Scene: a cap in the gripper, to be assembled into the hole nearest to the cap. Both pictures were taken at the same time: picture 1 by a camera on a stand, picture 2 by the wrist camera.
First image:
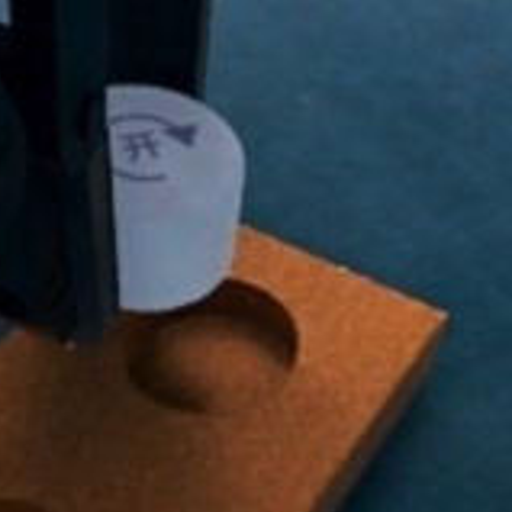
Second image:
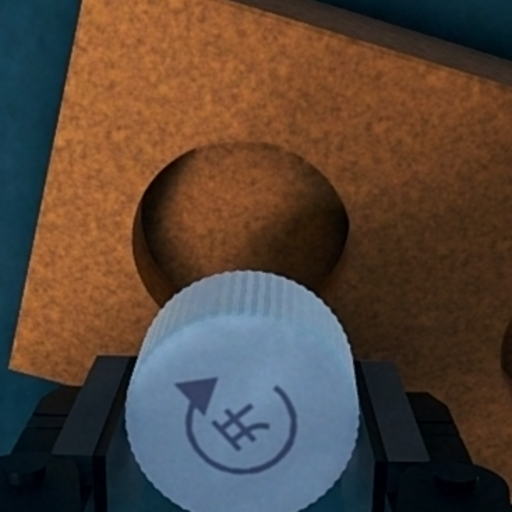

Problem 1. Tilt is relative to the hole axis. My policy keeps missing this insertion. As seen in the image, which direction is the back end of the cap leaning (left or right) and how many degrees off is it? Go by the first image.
Right, 7 degrees
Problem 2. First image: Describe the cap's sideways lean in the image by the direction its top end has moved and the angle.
Right, 7°
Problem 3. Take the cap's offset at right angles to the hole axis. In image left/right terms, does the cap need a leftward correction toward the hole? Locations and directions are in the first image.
No
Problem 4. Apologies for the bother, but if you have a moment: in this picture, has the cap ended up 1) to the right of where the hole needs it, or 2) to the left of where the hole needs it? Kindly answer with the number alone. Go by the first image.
2
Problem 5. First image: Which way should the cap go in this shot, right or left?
It should go right.
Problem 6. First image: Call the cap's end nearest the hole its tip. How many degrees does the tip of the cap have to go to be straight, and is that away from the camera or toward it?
4°, toward the camera
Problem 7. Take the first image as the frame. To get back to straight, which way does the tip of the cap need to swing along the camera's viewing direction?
Toward the camera
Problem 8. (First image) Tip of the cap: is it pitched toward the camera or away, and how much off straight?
Away, 4°
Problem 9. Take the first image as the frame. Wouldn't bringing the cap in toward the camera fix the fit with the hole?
Yes
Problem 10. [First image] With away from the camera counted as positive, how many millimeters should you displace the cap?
-2.4 mm
